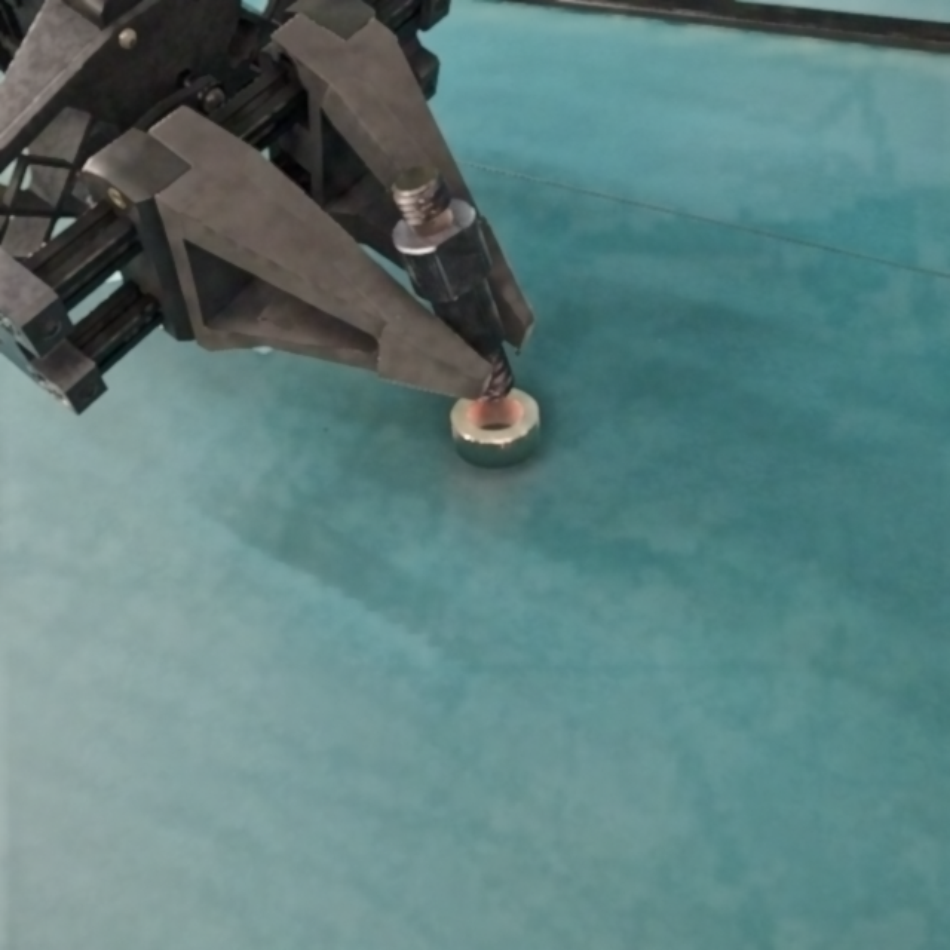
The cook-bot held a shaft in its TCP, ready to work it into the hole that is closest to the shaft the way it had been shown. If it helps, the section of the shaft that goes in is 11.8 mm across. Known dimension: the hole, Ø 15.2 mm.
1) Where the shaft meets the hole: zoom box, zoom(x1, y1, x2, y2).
zoom(350, 240, 600, 490)
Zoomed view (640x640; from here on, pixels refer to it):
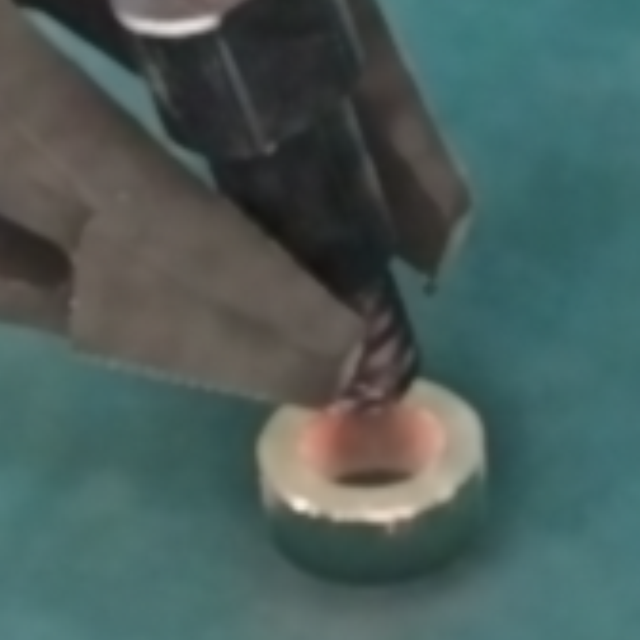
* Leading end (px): [369, 381]
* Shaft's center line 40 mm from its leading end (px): [257, 89]
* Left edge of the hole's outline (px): [301, 448]
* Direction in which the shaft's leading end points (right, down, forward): [0.28, 0.61, 0.74]
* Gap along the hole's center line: 8.4 mm
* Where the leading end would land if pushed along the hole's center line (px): [373, 442]
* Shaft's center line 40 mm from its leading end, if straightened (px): [345, 46]
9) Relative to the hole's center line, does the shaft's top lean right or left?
Left
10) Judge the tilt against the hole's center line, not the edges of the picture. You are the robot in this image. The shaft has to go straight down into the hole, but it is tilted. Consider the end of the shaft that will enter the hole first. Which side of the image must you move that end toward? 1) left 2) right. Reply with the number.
1
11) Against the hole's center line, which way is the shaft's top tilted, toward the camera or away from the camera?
Toward
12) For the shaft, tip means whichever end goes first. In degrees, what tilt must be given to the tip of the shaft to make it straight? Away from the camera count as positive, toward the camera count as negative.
-7°
